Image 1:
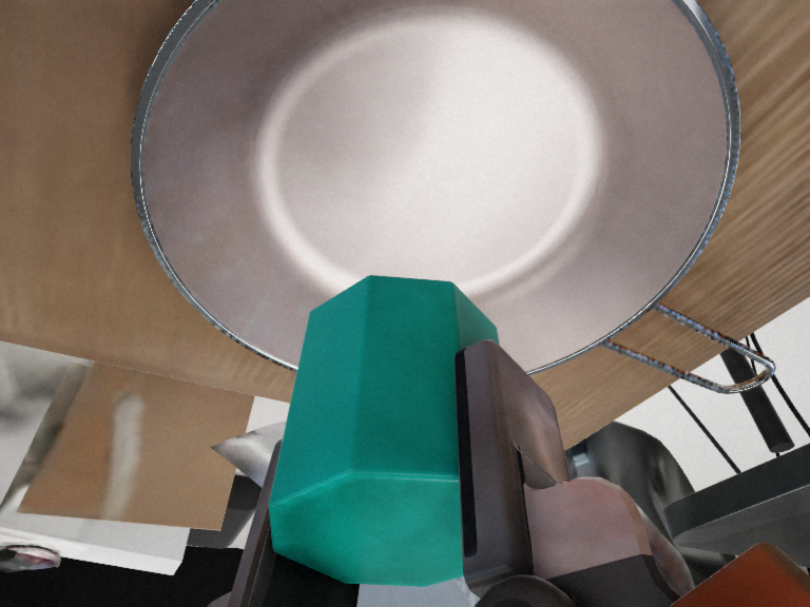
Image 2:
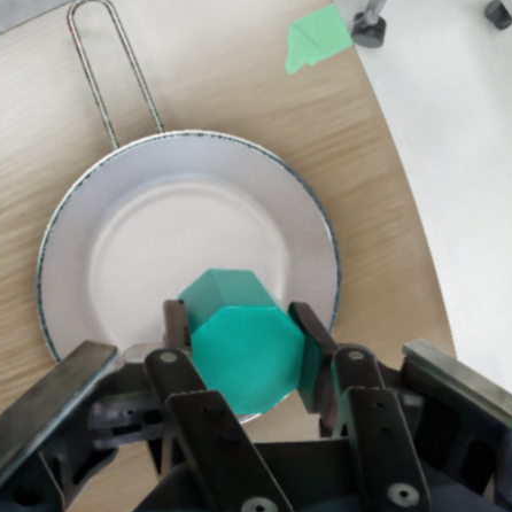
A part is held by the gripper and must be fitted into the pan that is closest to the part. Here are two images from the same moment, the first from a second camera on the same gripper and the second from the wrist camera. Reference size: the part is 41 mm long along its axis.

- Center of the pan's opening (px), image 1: [432, 243]
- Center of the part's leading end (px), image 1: [400, 345]
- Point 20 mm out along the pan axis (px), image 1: [438, 304]
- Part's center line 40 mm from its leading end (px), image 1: [396, 535]
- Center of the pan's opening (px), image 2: [194, 291]
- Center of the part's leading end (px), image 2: [226, 315]
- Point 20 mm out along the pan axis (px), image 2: [202, 301]
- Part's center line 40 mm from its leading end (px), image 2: [245, 361]
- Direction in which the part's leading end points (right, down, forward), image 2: [0.02, -0.26, 0.97]
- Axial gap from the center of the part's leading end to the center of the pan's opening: 28.9 mm
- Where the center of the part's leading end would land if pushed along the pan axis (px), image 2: [213, 299]
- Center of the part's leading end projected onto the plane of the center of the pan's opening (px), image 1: [397, 251]
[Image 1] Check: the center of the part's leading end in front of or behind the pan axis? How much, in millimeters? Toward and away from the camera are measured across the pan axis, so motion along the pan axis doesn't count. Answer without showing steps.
Behind, 1.8 mm
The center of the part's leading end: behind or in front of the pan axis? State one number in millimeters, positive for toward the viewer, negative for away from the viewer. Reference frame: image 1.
-1.8
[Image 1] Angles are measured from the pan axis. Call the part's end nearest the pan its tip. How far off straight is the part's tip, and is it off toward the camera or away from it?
7°, away from the camera
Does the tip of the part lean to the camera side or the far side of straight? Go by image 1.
It leans to the far side, by 7°.
